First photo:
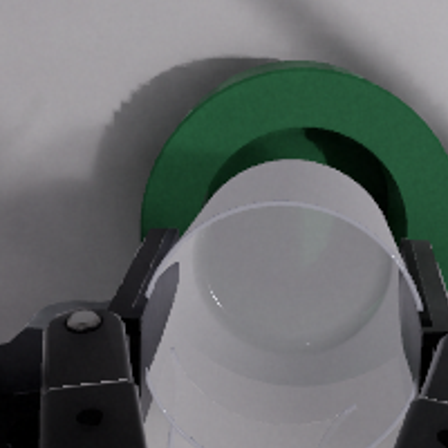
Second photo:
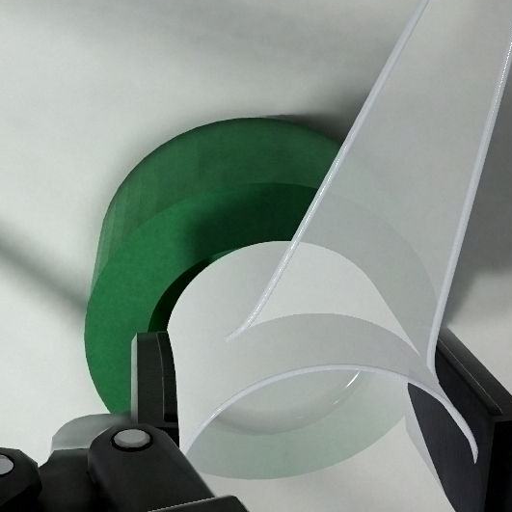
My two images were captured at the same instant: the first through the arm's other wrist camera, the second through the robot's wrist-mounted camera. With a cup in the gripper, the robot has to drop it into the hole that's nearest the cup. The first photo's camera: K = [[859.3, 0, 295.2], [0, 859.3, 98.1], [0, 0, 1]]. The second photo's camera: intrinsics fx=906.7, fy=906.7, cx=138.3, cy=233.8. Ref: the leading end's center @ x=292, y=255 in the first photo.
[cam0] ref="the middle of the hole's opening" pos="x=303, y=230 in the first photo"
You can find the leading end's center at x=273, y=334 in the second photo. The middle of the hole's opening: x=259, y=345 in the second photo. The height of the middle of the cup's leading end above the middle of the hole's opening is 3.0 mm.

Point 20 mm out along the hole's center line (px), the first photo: x=308, y=254
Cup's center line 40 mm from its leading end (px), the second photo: x=314, y=463
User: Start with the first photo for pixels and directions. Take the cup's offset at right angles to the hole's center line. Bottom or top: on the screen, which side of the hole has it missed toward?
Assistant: bottom
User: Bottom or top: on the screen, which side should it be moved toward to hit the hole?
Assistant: top
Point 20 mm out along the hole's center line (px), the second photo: x=268, y=405
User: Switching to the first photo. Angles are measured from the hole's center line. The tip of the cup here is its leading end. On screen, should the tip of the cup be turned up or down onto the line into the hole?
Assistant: down
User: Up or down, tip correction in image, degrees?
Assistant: Down 1.7°
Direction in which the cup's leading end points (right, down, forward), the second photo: [-0.03, -0.42, 0.91]
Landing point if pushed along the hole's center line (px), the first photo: x=292, y=251
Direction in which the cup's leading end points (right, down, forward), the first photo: [0.03, -0.12, 0.99]
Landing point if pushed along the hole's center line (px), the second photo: x=272, y=326
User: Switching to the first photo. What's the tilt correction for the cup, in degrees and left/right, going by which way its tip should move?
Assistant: 4.1° left
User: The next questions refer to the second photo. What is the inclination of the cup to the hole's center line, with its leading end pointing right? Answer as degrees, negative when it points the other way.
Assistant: -4.3
